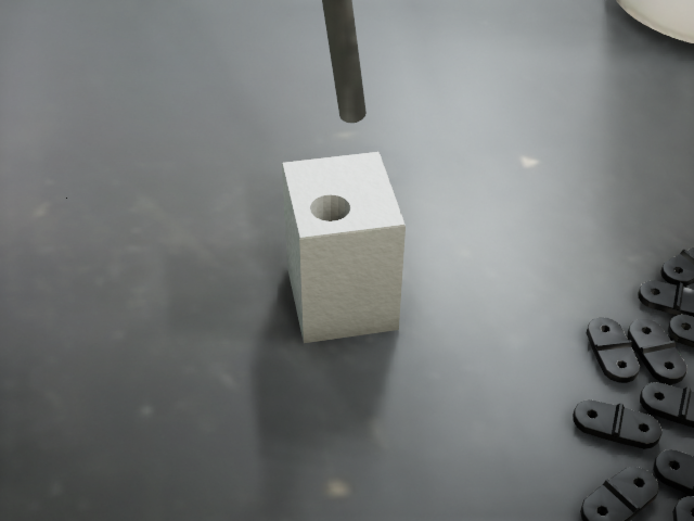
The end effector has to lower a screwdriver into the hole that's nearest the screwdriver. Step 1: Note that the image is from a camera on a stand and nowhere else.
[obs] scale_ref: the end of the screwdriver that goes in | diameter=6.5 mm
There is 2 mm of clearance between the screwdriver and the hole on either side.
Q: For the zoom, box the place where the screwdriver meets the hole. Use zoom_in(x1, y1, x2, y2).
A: zoom_in(230, 0, 510, 280)
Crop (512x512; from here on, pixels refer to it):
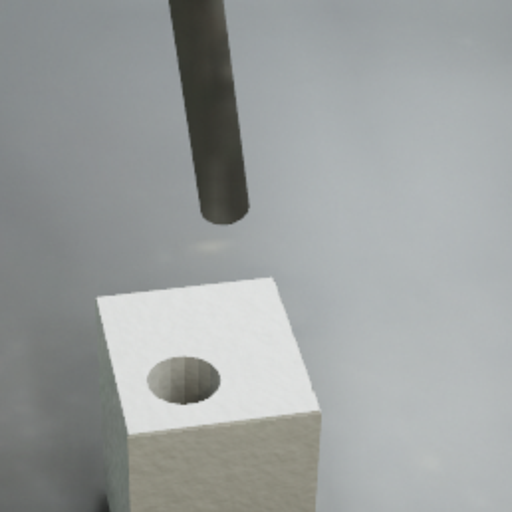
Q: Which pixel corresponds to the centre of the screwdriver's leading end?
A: (225, 212)
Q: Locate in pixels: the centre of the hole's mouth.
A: (183, 380)
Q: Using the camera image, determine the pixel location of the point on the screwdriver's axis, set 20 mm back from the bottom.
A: (208, 87)
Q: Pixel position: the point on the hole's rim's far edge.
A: (184, 355)
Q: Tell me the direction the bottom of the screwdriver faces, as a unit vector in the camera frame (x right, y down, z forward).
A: [0.11, 0.67, 0.73]
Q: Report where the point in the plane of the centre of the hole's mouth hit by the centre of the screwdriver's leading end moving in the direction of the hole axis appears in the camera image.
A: (223, 365)
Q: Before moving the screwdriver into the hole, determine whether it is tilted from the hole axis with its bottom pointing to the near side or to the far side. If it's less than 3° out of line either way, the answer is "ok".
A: Far side
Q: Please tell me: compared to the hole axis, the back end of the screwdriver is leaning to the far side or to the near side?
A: Near side
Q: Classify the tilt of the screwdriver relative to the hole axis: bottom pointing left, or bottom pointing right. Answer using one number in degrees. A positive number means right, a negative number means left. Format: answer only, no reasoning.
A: +6.9
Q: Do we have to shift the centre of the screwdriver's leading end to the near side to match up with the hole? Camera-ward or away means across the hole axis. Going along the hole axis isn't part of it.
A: Yes
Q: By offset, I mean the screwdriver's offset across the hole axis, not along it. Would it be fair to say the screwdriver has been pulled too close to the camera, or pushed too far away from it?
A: pushed
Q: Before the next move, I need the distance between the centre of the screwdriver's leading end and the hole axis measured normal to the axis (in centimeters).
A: 0.66
